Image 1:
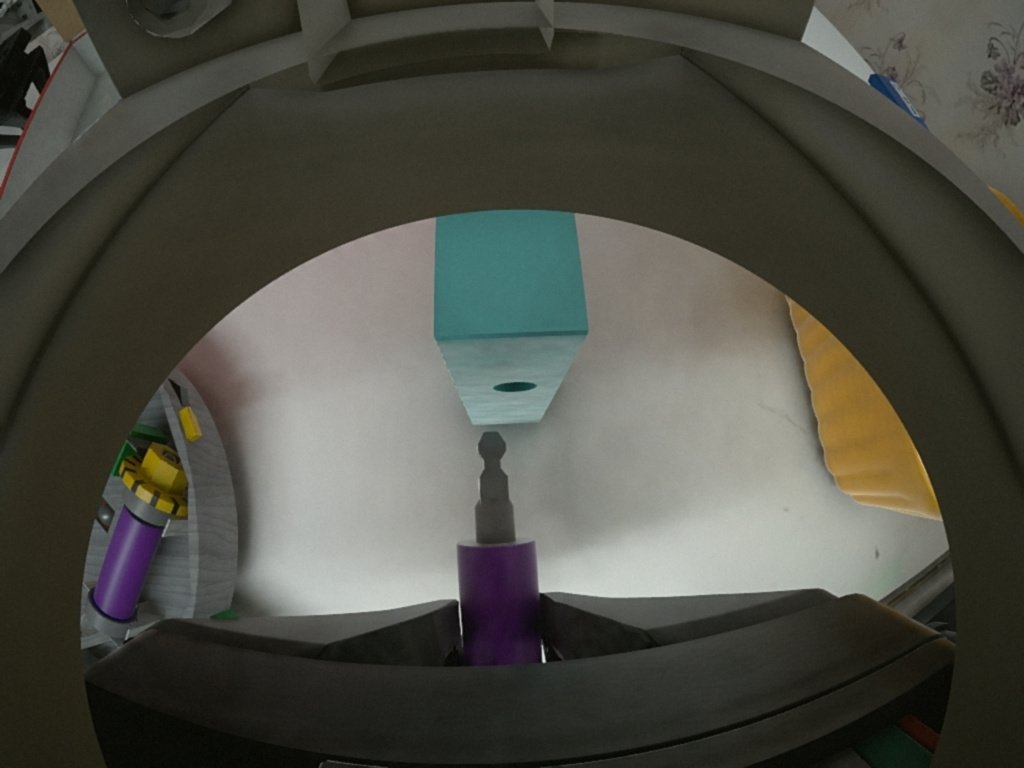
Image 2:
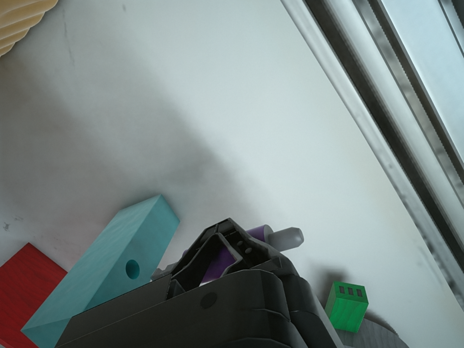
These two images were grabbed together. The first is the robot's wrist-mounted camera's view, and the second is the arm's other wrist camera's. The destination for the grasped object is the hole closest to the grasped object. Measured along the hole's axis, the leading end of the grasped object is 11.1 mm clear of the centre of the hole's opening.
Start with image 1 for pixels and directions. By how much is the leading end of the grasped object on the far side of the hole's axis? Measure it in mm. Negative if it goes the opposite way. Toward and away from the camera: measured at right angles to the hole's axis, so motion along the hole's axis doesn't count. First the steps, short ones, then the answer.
Image 1: leading end at (490, 432), hole at (515, 387)
Image 2: leading end at (152, 278), hole at (132, 269)
Let g be the gap along the axis, d the offset away from image 1's camera, and s the offset to the right in image 1
s ≈ -6.3 mm
In image 1 it looks 9.9 mm out along the axis: 0.98 g + 0.22 d + 0.01 s = 9.9
In image 2 it looks 7.3 mm across the axis (down is positive): -0.57 d - 0.82 s = 7.3
Solving: g = 11.0 mm, d = -3.7 mm
Answer: -3.7
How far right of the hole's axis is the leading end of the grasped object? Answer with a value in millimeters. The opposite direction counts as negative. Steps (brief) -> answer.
Leading end at (490, 432), hole at (515, 387)
Gap along the axis ≈ 11.1 mm
Pushed straight in, it lands at (488, 384)
Its miss has a component of 26.5 px left
Scale that way ≈ 4.21 px/mm
Offset = 26.5 / 4.21 = 6.3 mm
Answer: -6.3
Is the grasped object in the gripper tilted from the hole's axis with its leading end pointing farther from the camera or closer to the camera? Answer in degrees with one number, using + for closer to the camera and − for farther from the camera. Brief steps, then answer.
If it were straight, the grasped object would be seen about 83° from end-on
It's seen about 83° from end-on
Its tail end leans 83 - 83 = 0°
Answer: 0
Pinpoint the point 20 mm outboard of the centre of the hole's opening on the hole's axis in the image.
(519, 470)
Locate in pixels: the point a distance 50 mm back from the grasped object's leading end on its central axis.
(502, 644)
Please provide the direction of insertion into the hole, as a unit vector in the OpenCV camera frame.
[-0.05, -0.97, 0.23]
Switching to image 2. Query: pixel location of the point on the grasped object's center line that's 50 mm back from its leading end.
(235, 254)
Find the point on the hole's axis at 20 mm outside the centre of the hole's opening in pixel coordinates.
(162, 260)
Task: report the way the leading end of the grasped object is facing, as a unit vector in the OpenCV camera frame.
[-0.87, 0.34, 0.35]
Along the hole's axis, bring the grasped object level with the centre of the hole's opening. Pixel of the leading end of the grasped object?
(136, 282)
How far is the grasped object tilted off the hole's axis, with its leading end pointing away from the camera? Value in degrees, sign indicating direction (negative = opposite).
0
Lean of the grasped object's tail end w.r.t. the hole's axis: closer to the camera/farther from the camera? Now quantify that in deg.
0 degrees
